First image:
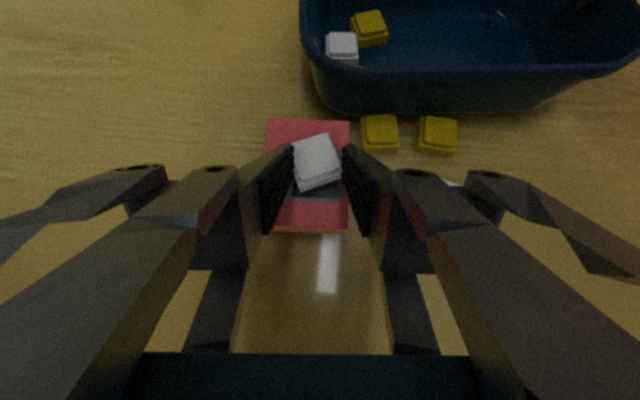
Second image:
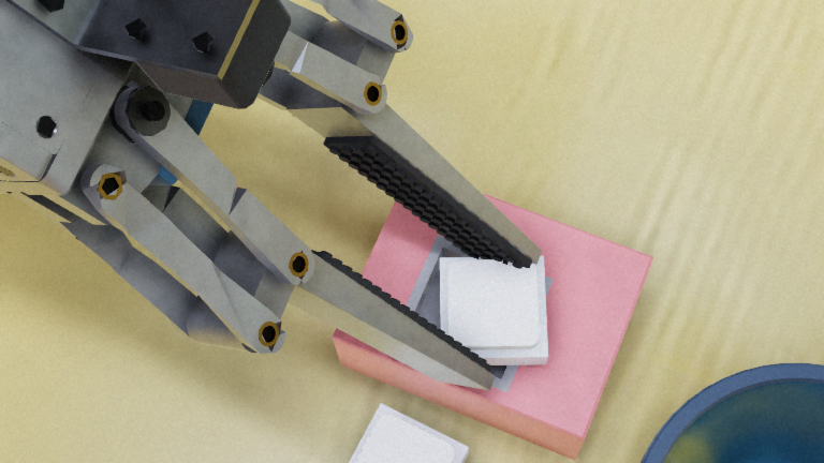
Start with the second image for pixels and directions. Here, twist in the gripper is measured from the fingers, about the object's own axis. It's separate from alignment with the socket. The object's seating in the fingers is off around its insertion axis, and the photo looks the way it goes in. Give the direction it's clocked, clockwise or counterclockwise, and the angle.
counterclockwise, 21.5°

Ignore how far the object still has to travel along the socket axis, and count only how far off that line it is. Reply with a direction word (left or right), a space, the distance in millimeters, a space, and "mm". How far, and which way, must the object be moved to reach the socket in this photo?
left 6.4 mm

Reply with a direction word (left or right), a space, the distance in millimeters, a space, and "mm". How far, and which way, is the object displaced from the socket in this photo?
right 6.4 mm

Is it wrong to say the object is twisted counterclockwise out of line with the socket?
No

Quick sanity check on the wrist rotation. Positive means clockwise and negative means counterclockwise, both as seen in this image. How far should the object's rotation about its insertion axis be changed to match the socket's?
23.4°

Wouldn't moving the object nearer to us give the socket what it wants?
No

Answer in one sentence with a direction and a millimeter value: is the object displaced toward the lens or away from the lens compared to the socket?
It is displaced 1.3 mm toward the lens.

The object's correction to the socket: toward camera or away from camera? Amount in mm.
Away from camera, 1.3 mm.
